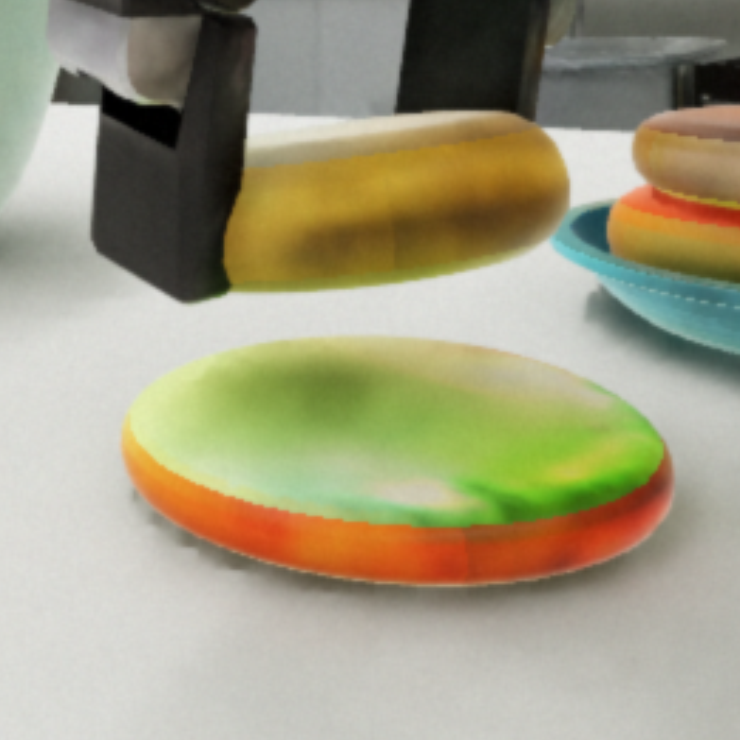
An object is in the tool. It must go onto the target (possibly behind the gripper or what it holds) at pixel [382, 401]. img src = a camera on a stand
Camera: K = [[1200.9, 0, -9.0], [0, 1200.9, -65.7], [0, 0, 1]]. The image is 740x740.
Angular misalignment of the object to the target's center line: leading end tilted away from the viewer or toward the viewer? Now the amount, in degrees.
4.6° toward

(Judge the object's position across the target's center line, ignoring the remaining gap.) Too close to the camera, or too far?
Too far.

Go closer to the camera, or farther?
Closer.

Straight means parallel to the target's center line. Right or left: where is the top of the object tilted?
left

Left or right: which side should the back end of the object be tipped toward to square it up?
Right

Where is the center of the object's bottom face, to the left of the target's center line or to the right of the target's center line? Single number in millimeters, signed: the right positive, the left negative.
-4.5

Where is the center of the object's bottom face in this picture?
[345, 264]

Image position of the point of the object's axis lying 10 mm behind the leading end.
[333, 194]

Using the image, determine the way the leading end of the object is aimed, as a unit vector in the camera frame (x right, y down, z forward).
[0.12, 0.98, -0.15]

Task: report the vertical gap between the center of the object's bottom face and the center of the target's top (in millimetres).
18.3

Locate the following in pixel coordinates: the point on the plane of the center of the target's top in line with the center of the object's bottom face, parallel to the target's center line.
[349, 393]

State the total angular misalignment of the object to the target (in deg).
8.6

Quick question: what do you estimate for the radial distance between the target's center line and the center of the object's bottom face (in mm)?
5.1
